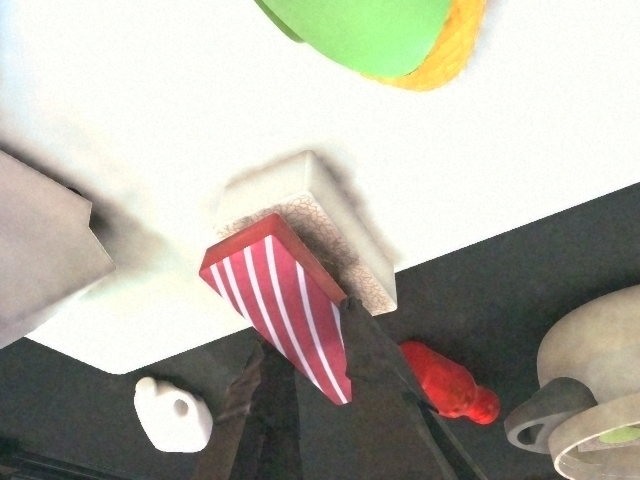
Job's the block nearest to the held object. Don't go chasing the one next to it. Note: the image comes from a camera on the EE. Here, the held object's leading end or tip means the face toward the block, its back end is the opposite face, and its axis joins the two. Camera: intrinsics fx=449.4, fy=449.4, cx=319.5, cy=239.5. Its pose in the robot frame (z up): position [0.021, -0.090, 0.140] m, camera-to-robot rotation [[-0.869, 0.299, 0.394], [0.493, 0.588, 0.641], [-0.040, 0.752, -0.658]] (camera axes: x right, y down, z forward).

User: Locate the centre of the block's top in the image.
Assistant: [313, 275]
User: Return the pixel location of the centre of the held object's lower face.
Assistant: [311, 309]
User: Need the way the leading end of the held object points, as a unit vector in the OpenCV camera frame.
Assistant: [0.01, -0.61, 0.79]
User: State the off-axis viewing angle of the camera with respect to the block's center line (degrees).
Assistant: 53°
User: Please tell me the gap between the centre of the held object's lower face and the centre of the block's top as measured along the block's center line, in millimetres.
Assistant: 13.9 mm
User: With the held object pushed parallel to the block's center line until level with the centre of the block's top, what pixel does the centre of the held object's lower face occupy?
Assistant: [313, 275]
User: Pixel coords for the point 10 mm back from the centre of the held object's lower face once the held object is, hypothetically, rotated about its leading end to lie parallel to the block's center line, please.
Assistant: [310, 336]
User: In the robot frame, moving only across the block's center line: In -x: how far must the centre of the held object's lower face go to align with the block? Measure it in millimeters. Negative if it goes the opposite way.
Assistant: 0.0
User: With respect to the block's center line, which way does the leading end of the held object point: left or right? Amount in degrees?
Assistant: left, 1°
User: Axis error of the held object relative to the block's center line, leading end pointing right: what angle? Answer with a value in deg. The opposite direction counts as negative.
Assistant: -1
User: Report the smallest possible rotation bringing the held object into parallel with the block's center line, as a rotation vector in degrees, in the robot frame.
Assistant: [-9, 7, 0]
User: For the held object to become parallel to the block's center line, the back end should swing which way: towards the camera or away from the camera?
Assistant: away
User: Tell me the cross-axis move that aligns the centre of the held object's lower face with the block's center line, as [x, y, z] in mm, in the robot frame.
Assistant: [0.0, -0.1, 0.0]
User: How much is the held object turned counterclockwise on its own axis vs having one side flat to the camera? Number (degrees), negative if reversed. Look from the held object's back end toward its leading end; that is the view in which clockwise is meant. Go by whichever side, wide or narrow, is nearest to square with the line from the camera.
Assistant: 34
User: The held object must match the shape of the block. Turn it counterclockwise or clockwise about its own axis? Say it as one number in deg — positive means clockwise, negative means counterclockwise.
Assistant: 3
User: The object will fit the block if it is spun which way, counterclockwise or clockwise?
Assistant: clockwise
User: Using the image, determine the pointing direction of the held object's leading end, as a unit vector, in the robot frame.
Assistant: [0.12, 0.15, -0.98]
